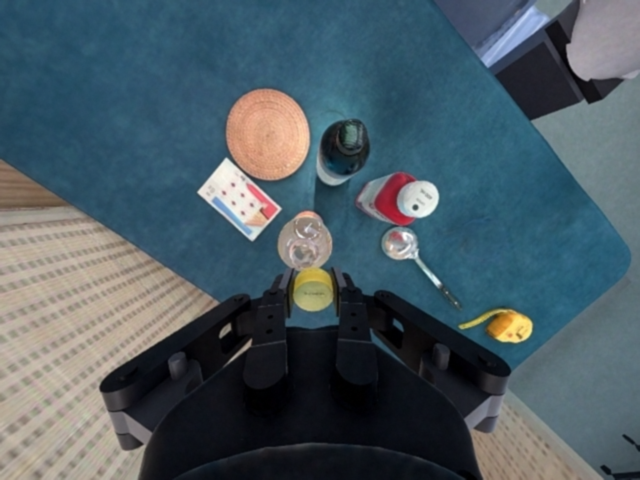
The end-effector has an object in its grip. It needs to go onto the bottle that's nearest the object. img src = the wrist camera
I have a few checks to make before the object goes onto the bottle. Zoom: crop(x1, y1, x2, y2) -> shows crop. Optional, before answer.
crop(250, 240, 360, 350)
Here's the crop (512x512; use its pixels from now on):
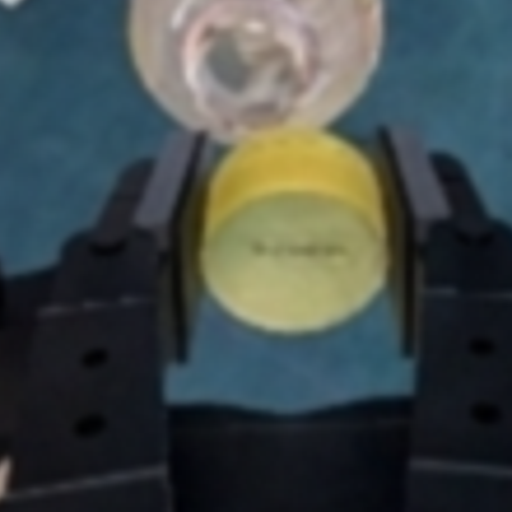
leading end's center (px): [294, 198]
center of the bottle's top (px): [247, 78]
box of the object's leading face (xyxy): [209, 127, 379, 264]
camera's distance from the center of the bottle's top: 18.3 cm
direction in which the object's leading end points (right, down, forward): [-0.04, -0.43, 0.90]
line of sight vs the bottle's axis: 17 degrees
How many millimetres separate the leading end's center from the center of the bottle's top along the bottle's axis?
Unclear at this size: about 18 to 38 mm. A closer look would settle it.
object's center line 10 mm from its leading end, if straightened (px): [294, 224]
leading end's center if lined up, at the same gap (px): [238, 130]
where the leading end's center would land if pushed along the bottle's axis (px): [294, 136]
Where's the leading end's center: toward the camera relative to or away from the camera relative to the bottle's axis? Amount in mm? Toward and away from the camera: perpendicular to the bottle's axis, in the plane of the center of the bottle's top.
12.2 mm away
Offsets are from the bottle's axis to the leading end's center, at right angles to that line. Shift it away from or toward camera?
Toward
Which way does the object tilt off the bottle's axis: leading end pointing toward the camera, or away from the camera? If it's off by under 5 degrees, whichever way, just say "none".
toward
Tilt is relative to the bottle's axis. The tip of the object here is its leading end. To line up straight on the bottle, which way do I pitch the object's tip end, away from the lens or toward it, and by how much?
Away from the lens, 13°
